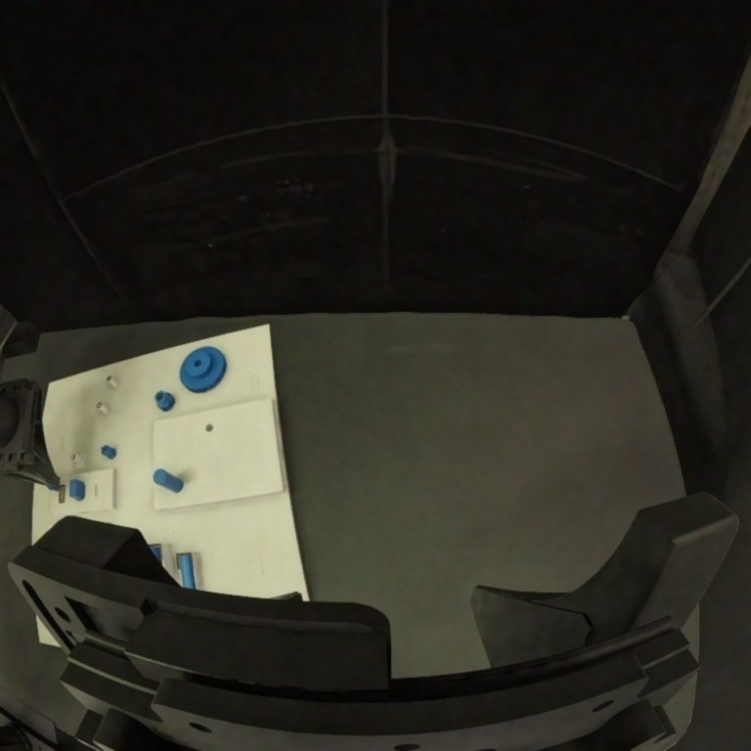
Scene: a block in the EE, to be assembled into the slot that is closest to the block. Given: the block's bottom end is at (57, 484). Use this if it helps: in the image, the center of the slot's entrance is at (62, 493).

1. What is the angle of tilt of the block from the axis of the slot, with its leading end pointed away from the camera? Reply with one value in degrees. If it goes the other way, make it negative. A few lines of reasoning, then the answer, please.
If it were straight, the block would be seen about 49° from end-on
It's seen about 41° from end-on
Its tail end leans 49 - 41 = 8° nearer to the camera, so its leading end points further from the camera
Final answer: +8

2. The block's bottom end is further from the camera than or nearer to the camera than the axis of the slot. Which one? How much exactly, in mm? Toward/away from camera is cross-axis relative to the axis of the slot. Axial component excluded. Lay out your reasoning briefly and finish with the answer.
Leading end at (57, 484), slot at (62, 493)
Gap along the axis ≈ 9.5 mm
Pushed straight in, it lands at (62, 486)
Its miss has a component of 1.3 px further from the camera
Scale that way ≈ 0.48 px/mm
Offset = 1.3 / 0.48 = 2.7 mm
Final answer: Further, 2.7 mm
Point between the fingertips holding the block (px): (53, 481)
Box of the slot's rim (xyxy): [59, 486, 64, 501]
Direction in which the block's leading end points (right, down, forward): [-0.13, 0.53, 0.84]
